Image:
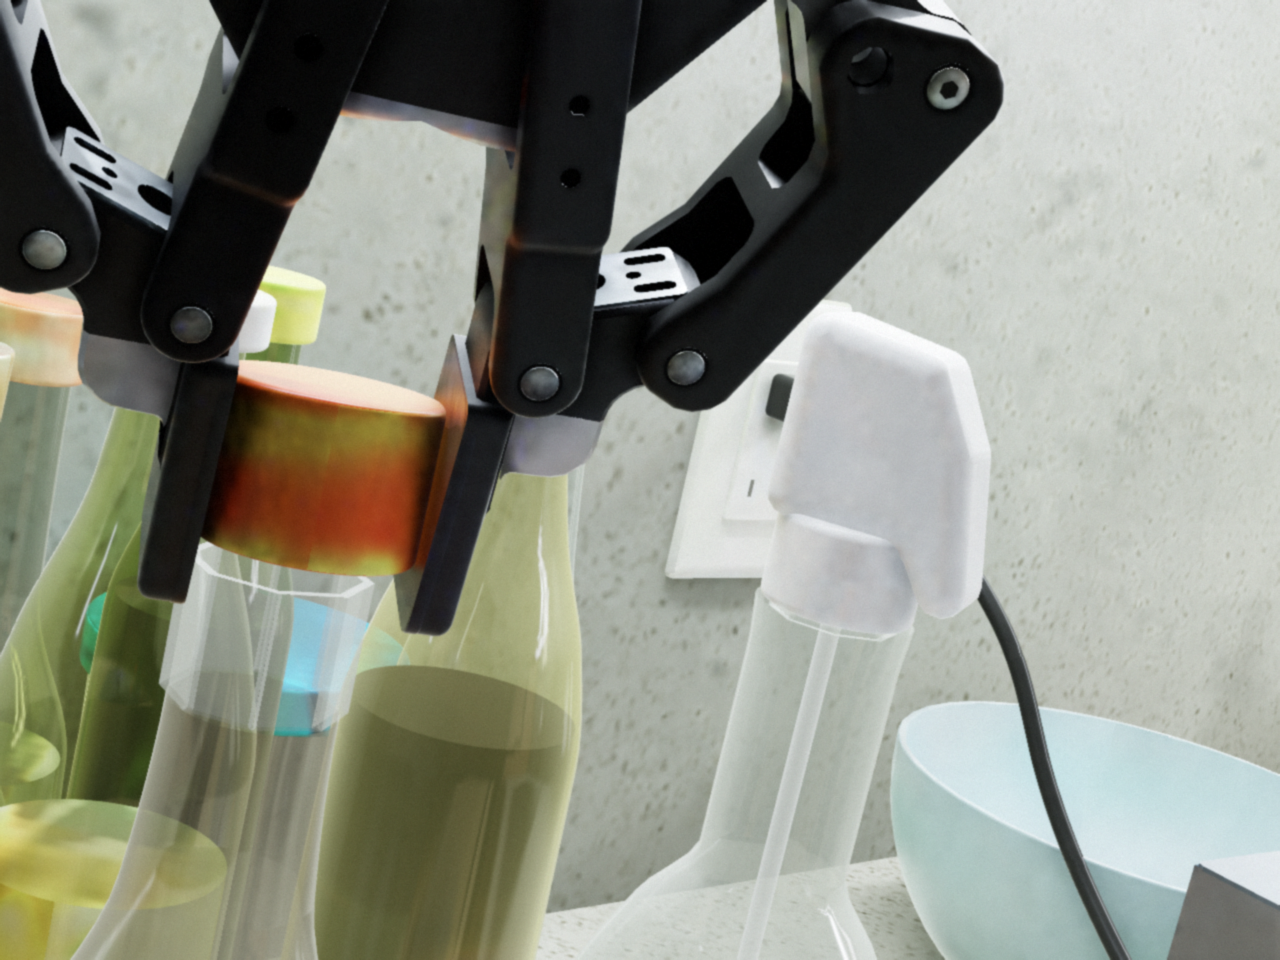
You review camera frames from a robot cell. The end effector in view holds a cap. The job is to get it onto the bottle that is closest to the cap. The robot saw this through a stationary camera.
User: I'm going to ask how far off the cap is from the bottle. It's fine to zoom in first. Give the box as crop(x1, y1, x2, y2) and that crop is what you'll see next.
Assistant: crop(120, 350, 500, 730)
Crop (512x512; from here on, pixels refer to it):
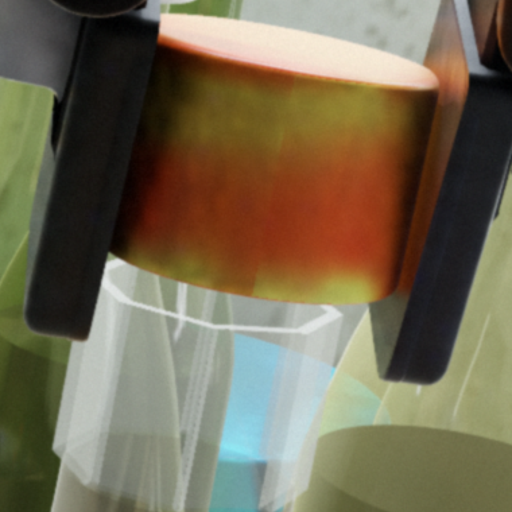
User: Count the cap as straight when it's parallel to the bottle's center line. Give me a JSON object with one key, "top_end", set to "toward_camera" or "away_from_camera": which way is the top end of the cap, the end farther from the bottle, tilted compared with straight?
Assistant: {"top_end": "away_from_camera"}
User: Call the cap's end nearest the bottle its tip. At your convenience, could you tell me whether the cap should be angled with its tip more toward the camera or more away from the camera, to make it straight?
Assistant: Away
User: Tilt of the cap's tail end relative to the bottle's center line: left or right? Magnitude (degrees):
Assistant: 0°
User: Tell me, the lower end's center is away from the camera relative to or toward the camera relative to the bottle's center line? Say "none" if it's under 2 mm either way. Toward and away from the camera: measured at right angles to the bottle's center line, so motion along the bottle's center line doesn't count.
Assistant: Away
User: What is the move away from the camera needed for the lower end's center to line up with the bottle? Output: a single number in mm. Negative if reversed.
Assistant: -3
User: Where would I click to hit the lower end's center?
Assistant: [247, 265]
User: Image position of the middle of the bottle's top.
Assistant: [215, 292]
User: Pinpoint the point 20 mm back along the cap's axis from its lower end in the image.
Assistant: [283, 72]
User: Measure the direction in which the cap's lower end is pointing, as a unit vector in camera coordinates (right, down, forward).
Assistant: [-0.21, 0.97, 0.15]
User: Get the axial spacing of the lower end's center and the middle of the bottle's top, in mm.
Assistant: 3 mm
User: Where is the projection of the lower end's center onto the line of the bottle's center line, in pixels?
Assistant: [220, 268]
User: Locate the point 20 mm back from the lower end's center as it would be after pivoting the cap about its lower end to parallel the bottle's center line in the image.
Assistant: [284, 74]
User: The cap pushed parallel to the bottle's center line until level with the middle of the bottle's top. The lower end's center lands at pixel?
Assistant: [242, 289]
